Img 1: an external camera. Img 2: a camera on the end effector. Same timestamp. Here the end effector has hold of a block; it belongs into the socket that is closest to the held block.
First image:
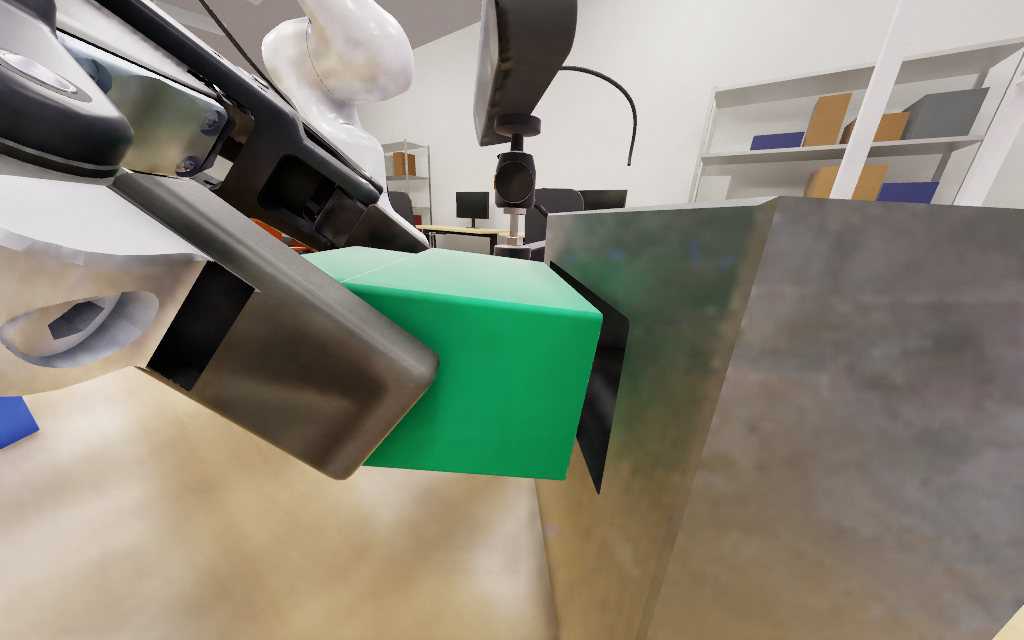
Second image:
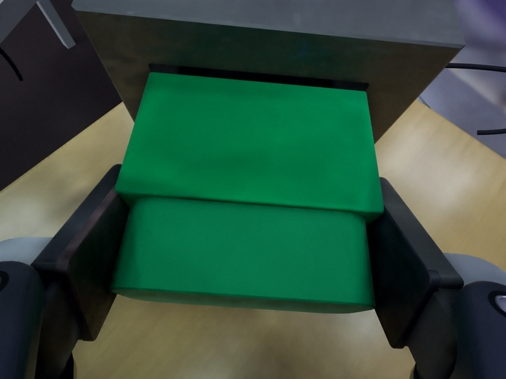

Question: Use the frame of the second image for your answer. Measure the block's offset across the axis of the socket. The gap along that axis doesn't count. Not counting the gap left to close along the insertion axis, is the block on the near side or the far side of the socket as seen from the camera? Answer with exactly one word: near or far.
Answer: near

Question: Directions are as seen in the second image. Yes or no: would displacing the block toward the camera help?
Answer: No

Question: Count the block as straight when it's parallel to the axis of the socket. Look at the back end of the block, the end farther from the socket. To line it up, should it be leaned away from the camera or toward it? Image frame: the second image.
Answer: Away

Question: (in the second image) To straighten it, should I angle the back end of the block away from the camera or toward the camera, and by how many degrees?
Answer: Away from the camera, 5 degrees

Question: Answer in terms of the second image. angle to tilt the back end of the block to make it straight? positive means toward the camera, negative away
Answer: -5°
